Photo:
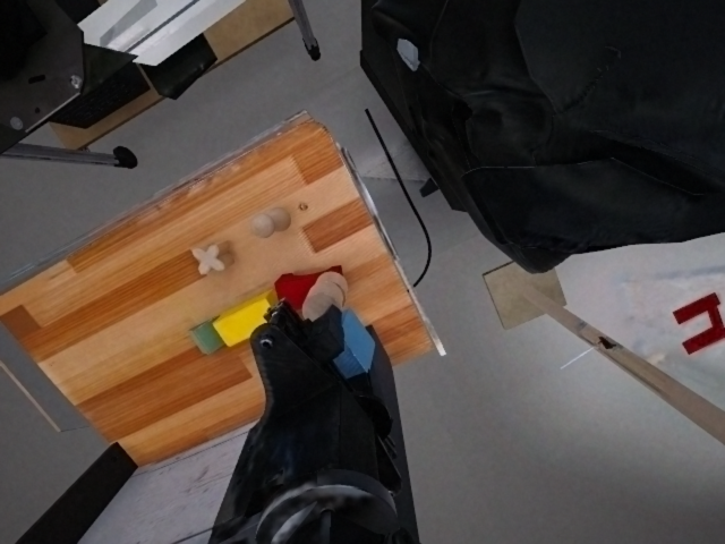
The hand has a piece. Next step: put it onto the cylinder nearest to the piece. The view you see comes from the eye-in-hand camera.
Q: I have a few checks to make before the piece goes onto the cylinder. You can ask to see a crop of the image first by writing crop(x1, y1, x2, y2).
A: crop(240, 240, 410, 410)
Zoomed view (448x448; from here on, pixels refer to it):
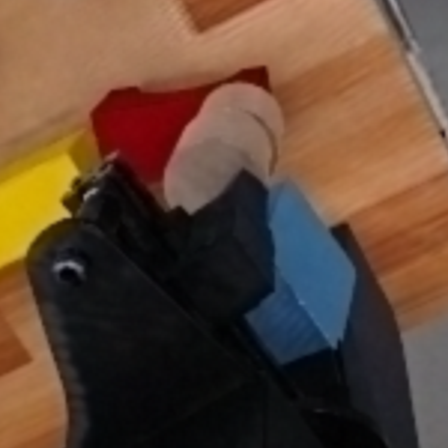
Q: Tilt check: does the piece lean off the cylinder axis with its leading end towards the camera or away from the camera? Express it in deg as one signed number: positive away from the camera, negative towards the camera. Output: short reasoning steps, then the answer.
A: If it were straight, the piece would be seen about 26° from end-on
It's seen about 37° from end-on
Its tail end leans 37 - 26 = 11° away from the camera, so its leading end points towards the camera
=> -11
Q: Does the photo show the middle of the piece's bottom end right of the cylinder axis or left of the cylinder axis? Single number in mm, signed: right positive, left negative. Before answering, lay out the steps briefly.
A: Leading end at (273,245), cylinder at (214,187)
Gap along the axis ≈ 33.0 mm
Pushed straight on, it lands at (281,192)
Its miss has a component of 66.4 px right
Scale that way ≈ 3.59 px/mm
Offset = 66.4 / 3.59 = 18.5 mm
=> 18.5
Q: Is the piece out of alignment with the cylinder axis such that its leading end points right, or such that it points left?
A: Right
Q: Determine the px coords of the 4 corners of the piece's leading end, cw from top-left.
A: (191,220), (289,173), (356,270), (259,310)
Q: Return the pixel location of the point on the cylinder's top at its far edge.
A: (203,232)
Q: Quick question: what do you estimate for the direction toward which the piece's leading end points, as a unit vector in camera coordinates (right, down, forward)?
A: [0.16, -0.41, 0.90]
